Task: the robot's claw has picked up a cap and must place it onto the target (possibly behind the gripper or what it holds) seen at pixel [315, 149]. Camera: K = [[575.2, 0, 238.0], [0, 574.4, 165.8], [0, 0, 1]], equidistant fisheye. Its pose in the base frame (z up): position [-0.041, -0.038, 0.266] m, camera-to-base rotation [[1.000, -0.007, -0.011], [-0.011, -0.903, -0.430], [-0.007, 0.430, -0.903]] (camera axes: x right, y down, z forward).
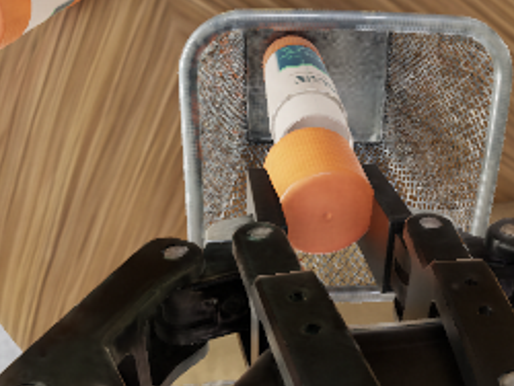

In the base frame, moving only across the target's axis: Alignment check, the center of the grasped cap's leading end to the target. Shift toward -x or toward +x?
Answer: +x
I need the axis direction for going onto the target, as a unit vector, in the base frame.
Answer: [0.00, 0.00, -1.00]
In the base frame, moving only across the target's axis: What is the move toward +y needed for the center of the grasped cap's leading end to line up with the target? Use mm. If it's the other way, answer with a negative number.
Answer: 1
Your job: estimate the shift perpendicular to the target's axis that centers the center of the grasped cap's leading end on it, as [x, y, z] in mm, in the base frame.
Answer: [3.0, 1.5, 0.0]
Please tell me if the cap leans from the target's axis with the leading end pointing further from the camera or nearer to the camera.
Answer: Nearer
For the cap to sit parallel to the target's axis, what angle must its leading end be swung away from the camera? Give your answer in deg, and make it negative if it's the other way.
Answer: 6
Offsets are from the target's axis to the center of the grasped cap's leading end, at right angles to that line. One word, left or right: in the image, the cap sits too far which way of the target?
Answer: left
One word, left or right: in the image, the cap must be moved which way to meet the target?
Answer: right
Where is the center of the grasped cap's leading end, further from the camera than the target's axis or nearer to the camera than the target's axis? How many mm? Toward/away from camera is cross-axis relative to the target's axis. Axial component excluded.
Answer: 1 mm further
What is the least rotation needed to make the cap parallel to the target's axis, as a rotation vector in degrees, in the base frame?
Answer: [-5, -5, 0]
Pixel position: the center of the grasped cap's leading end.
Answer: [309, 168]
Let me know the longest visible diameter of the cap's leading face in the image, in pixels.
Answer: 93
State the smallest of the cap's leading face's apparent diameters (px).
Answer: 79
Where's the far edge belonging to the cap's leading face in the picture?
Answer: [319, 205]
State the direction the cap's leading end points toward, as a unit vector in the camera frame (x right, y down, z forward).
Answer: [-0.08, -0.50, 0.86]
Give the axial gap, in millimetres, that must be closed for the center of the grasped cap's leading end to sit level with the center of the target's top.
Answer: 11 mm
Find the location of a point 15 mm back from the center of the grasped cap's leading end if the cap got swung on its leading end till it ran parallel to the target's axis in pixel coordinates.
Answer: [315, 192]
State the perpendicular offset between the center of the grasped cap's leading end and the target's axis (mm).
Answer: 3
